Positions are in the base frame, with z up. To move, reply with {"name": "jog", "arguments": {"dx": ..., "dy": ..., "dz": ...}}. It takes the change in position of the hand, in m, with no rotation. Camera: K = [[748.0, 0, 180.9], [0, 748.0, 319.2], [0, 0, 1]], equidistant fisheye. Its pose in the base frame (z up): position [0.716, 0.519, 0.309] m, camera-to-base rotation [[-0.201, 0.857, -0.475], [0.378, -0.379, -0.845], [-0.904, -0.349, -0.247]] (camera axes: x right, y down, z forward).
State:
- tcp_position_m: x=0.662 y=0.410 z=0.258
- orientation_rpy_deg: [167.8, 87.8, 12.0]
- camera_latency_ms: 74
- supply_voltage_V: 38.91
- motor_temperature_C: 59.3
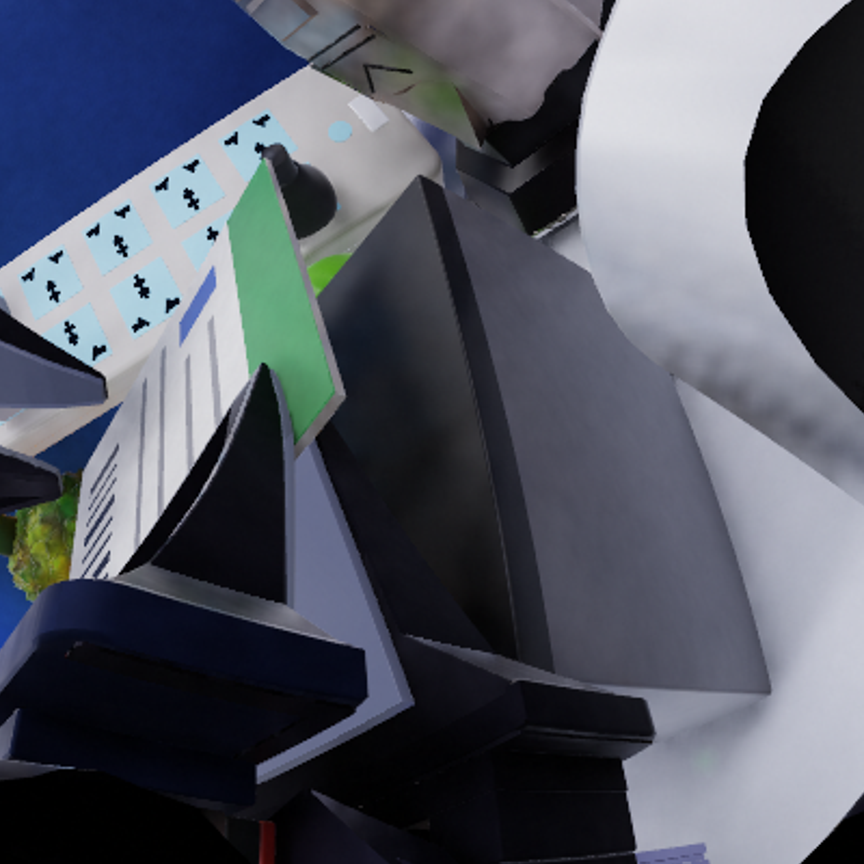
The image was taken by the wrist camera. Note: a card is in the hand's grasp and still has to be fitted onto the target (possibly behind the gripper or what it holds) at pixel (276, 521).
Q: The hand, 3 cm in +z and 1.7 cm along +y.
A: {"name": "jog", "arguments": {"dx": 0.000, "dy": 0.017, "dz": 0.030}}
